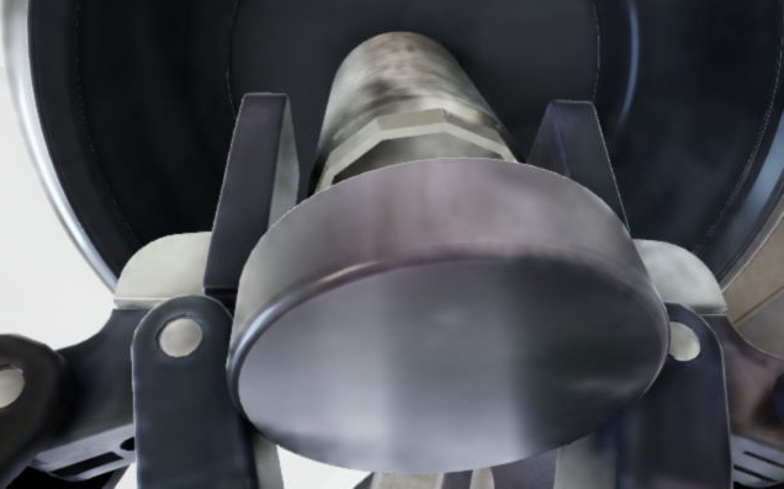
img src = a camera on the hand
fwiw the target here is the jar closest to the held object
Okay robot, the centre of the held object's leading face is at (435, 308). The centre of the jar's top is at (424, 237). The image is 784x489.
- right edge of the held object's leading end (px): (631, 279)
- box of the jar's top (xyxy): [307, 122, 540, 331]
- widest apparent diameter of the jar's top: 235 px
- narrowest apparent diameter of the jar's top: 206 px
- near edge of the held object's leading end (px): (406, 159)
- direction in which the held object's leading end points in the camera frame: [-0.06, -0.73, 0.68]
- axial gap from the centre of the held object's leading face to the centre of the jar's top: 0.0272 m
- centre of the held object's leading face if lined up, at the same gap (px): (444, 344)
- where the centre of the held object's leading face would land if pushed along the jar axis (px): (418, 207)
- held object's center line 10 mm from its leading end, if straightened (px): (446, 366)

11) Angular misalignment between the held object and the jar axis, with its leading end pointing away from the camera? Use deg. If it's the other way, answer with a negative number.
-18

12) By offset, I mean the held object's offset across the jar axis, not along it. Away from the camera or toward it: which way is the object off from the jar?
toward

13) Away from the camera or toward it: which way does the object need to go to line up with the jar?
away
